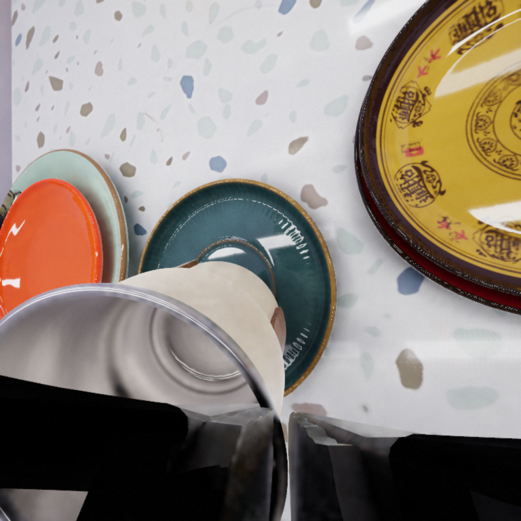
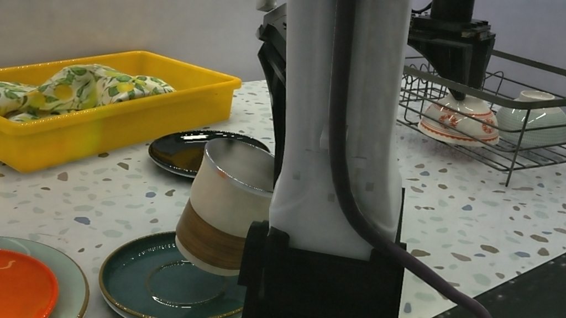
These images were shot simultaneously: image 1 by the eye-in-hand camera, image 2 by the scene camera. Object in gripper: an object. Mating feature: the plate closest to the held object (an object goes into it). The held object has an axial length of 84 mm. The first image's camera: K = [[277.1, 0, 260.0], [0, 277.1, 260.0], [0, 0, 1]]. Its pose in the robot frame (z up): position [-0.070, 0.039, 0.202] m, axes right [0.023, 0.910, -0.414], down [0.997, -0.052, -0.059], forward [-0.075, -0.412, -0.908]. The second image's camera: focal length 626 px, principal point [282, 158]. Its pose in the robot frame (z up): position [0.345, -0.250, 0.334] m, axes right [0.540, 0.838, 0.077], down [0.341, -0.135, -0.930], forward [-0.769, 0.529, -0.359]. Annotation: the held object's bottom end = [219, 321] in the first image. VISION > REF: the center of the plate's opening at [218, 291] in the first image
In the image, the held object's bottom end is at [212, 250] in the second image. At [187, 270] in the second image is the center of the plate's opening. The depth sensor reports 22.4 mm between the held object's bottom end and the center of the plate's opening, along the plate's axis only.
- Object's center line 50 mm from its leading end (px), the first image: [177, 374]
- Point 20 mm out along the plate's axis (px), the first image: [198, 292]
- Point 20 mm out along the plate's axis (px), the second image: [187, 249]
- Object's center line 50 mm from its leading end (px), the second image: [236, 200]
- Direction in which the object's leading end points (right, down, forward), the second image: [-0.41, 0.84, 0.36]
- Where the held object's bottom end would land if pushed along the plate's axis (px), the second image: [211, 274]
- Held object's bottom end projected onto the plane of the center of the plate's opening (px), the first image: [240, 316]

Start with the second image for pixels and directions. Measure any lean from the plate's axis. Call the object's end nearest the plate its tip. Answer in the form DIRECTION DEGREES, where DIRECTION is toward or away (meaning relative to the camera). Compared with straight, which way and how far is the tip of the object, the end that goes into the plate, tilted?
away 4.0

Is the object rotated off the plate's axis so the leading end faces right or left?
Left

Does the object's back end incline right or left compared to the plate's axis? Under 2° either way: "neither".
Right

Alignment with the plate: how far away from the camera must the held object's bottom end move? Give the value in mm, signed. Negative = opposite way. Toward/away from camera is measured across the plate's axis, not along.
7

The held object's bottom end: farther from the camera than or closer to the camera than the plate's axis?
Closer
